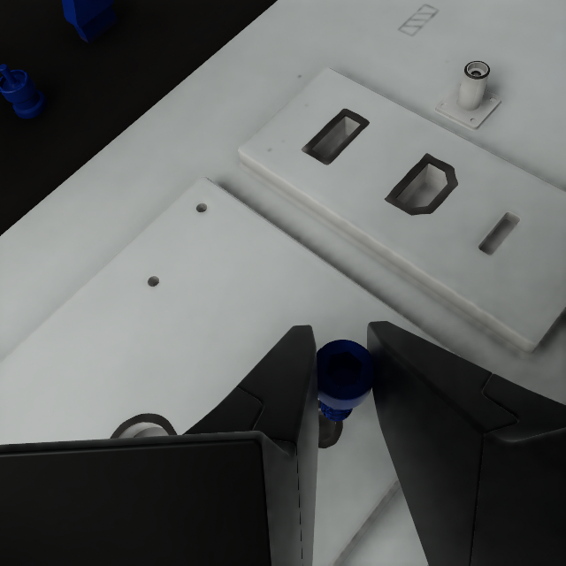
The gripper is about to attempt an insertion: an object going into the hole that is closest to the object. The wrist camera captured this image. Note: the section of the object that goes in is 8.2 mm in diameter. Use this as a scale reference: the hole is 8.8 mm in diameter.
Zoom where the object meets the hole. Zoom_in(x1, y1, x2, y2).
zoom_in(280, 360, 400, 480)
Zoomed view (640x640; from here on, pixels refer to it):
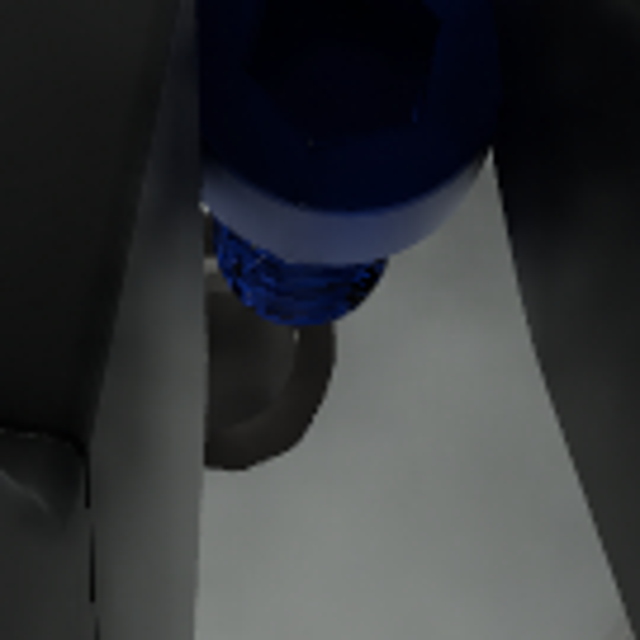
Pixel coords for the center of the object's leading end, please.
(299, 237)
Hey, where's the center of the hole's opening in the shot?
(208, 340)
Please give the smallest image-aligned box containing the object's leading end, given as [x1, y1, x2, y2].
[211, 151, 388, 326]
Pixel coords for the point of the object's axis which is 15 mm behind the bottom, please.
(319, 146)
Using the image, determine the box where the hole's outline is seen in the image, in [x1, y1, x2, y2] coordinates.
[122, 253, 296, 429]
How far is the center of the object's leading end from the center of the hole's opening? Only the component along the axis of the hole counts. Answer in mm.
Can't tell exactly from nearly end-on: roughly 3 to 19 mm. A side view would help.
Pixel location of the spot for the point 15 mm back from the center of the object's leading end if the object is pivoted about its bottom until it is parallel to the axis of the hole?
(287, 154)
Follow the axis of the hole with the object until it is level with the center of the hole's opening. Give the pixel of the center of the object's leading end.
(308, 299)
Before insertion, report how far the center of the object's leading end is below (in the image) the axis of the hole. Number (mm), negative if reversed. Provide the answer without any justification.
-1.9
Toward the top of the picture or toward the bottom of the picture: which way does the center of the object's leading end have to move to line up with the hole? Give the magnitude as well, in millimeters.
Down, 1.9 mm
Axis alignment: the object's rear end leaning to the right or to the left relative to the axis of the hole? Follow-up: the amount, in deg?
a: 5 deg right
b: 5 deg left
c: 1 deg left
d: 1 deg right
a
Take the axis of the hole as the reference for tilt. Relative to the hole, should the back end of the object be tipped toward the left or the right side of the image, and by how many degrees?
Toward the left side, 5 degrees
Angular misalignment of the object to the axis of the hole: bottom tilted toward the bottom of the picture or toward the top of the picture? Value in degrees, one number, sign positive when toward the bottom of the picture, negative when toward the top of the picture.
1
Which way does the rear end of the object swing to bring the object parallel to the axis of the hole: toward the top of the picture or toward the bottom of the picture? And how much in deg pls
Down, 1 deg
